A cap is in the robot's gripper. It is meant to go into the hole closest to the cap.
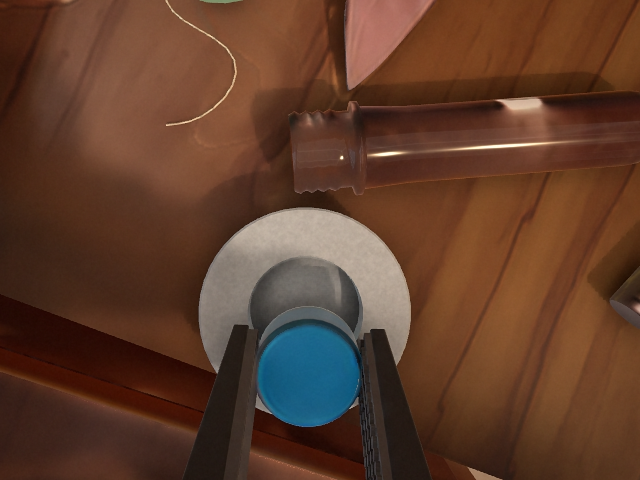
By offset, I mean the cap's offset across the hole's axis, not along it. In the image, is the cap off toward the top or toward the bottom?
Bottom

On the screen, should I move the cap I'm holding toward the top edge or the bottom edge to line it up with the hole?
top

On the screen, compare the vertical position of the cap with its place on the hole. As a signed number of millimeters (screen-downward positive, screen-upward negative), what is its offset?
+13 mm

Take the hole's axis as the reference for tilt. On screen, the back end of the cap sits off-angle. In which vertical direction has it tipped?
Down

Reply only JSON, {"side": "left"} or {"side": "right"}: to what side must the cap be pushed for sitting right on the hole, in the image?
{"side": "left"}

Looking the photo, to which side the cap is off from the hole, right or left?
Right

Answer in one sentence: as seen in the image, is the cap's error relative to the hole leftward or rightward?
Its error is rightward.
